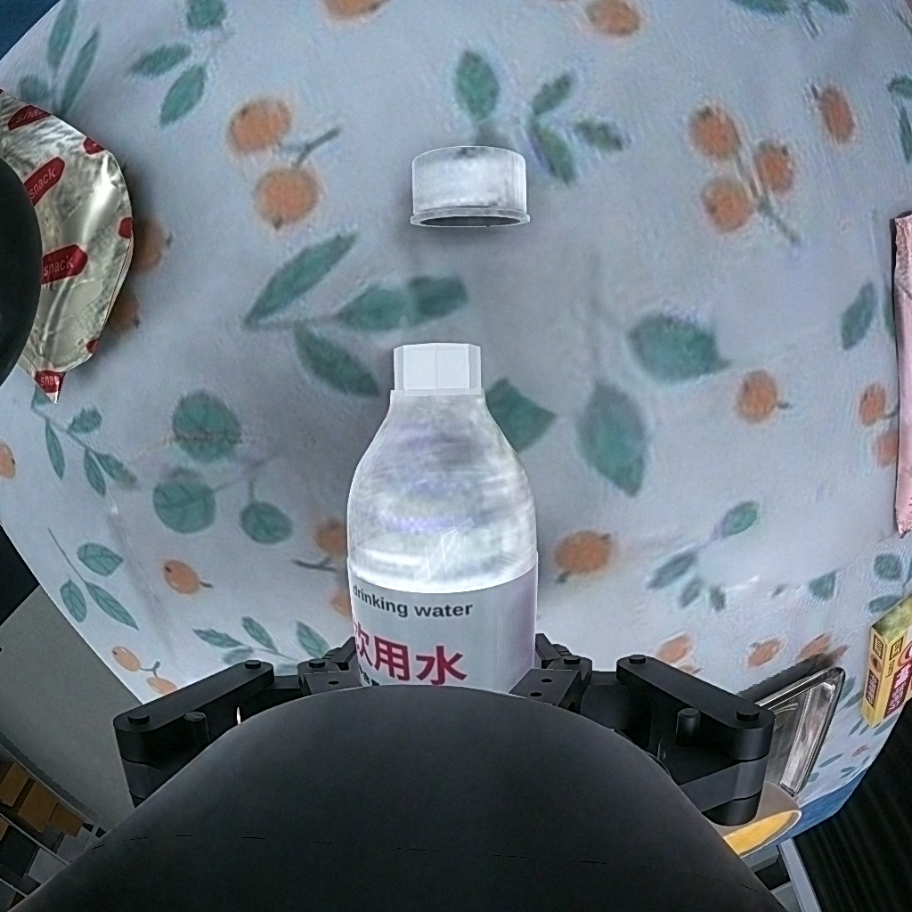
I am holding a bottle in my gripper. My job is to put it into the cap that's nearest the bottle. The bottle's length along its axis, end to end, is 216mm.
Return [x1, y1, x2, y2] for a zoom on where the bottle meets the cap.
[100, 70, 600, 570]
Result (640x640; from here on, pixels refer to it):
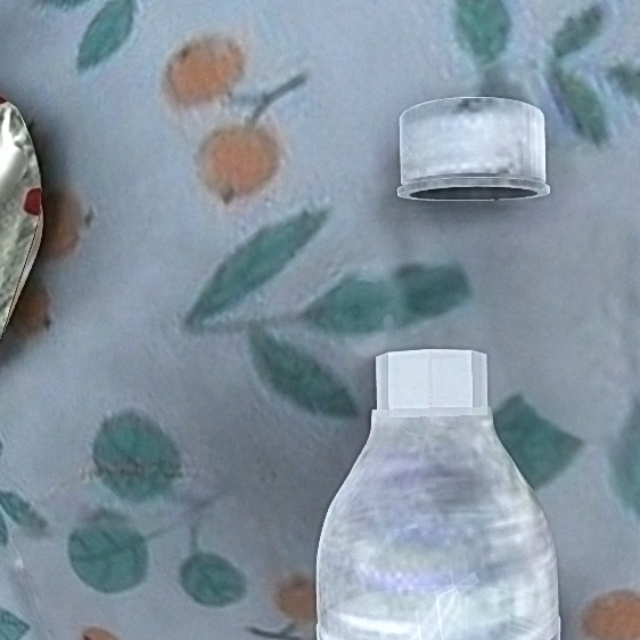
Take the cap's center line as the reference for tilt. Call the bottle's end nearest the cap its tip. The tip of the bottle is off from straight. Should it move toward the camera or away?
toward
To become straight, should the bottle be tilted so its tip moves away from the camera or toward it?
It should be tilted so its tip moves toward the camera.
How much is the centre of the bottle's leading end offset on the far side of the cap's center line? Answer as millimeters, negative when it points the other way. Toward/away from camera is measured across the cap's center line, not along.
8.9
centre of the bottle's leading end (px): (431,354)
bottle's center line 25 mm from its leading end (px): (433,462)
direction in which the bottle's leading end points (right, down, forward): [-0.02, -0.99, -0.14]
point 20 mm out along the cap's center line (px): (475,286)
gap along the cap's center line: 36.0 mm
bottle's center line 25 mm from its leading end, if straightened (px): (434,457)
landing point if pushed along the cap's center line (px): (426,198)
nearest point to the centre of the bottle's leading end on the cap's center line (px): (476,360)
